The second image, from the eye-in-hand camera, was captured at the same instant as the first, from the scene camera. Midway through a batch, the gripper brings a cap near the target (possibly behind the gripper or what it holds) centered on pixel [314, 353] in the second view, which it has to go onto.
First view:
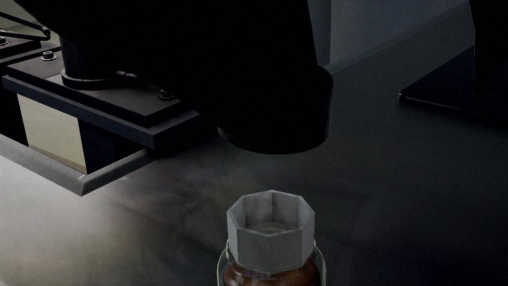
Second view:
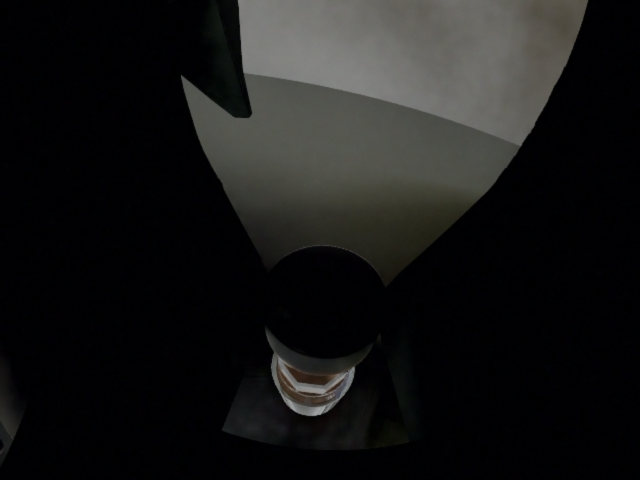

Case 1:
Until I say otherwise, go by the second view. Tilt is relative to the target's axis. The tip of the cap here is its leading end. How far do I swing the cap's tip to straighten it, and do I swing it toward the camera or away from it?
4°, away from the camera
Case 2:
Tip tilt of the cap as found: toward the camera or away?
As found, the tip is tilted 4° toward the camera.
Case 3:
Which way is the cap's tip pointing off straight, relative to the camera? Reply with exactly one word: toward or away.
toward
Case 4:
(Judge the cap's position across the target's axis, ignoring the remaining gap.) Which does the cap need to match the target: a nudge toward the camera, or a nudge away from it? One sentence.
It needs a nudge toward the camera.
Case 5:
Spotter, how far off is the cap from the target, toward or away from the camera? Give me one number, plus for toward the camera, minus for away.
-2.1 mm
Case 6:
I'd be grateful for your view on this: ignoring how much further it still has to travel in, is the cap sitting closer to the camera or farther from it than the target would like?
farther
